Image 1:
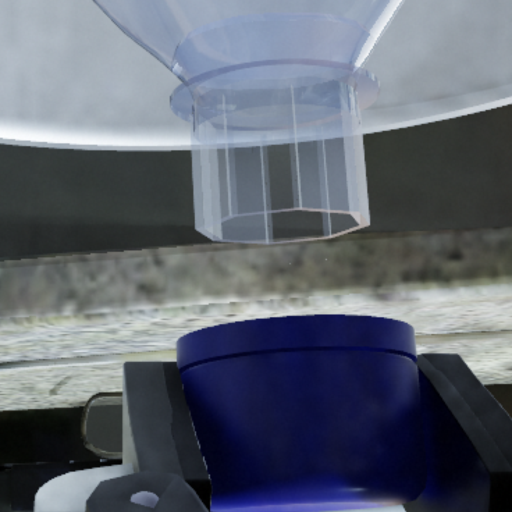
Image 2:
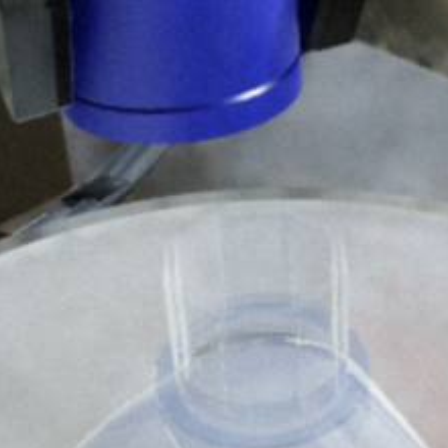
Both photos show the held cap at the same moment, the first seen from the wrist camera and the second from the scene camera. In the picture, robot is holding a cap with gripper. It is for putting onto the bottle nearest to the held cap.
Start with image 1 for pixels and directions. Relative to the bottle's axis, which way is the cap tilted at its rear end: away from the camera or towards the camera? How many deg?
towards, 3°
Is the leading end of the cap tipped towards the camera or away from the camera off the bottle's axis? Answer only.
away
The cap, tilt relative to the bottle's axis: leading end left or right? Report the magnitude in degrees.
0°
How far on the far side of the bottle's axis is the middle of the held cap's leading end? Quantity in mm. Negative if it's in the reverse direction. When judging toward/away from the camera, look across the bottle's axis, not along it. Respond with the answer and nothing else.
-15.3
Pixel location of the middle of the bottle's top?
(283, 227)
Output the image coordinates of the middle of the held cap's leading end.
(293, 338)
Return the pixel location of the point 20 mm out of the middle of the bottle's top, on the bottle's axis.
(292, 362)
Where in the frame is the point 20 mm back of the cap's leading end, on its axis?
(305, 492)
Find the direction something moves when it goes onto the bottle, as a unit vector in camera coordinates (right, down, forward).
[-0.03, -0.97, 0.25]
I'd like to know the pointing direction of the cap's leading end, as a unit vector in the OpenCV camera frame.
[-0.03, -0.95, 0.31]
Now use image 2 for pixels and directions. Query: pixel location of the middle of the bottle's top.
(255, 258)
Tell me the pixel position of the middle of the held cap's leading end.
(182, 89)
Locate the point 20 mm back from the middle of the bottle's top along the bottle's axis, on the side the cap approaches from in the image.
(245, 123)
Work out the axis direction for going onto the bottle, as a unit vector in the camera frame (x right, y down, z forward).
[0.03, 0.73, 0.68]
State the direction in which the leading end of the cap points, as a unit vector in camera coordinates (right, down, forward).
[0.06, 0.76, 0.64]
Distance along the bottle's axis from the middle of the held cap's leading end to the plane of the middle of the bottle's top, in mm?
18.4 mm
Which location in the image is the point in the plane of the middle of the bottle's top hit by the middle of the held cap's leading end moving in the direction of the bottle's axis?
(196, 208)
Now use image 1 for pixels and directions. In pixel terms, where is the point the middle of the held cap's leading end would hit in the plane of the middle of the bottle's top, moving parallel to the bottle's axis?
(284, 204)
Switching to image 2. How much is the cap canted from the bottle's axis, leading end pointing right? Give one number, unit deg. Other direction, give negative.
1
